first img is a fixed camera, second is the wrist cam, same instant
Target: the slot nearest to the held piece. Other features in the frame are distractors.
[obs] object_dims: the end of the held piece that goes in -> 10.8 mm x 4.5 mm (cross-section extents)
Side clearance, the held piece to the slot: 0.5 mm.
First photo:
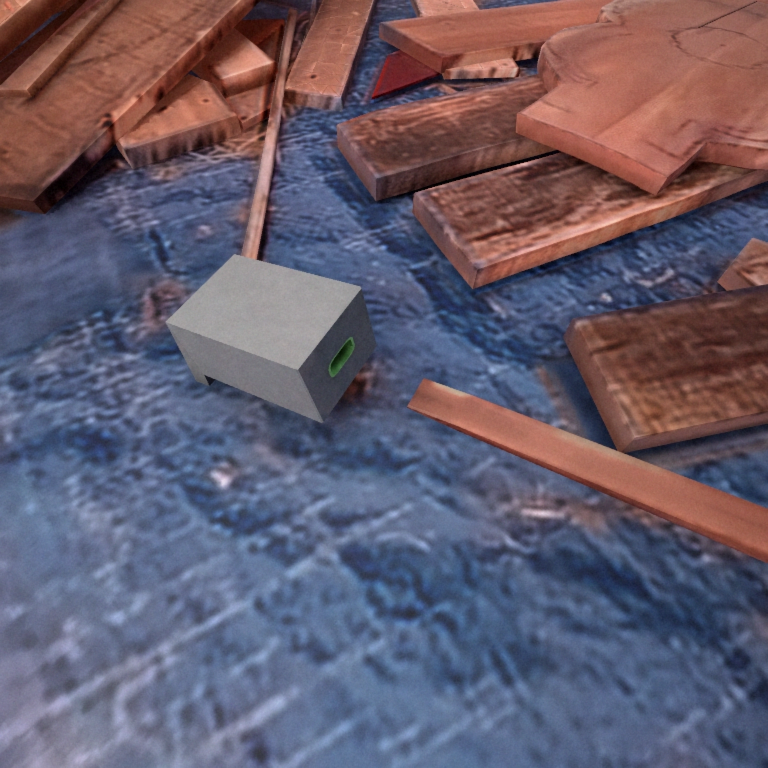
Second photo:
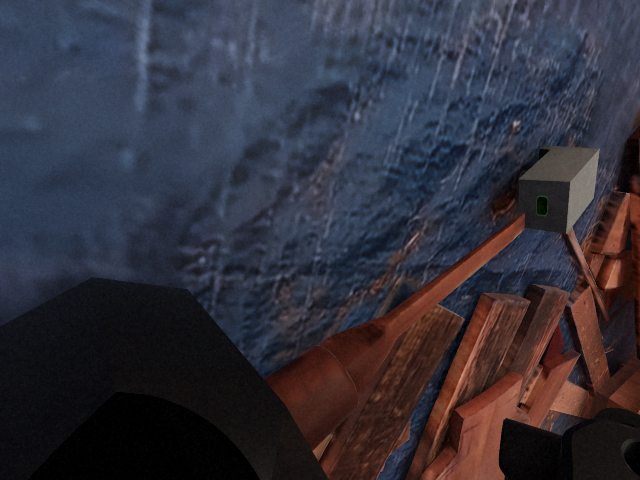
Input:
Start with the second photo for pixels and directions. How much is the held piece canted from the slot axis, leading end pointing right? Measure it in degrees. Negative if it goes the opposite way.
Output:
+6.6
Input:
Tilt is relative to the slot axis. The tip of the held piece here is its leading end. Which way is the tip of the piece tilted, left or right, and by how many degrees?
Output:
Right, 6.6 degrees
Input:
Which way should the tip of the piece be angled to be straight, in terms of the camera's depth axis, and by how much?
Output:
Away from the camera, 5.0°
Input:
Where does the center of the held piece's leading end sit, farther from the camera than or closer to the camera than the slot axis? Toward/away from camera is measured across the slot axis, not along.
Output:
closer
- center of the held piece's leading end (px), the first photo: [415, 392]
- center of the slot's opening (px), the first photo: [341, 357]
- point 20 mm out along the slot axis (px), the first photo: [401, 376]
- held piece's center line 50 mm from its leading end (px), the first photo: [603, 471]
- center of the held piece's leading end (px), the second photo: [524, 221]
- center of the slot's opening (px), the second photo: [542, 205]
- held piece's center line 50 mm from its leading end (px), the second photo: [465, 266]
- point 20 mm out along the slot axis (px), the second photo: [528, 221]
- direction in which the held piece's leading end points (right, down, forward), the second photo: [0.81, -0.46, 0.36]
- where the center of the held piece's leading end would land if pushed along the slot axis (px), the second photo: [542, 200]
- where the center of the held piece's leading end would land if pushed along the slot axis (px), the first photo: [335, 364]
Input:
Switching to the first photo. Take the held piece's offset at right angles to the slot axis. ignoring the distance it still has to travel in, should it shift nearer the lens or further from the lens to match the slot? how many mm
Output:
further from the lens, 2 mm
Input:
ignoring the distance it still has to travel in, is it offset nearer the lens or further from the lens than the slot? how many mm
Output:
nearer the lens, 2 mm
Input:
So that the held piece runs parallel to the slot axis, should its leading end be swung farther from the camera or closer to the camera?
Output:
farther
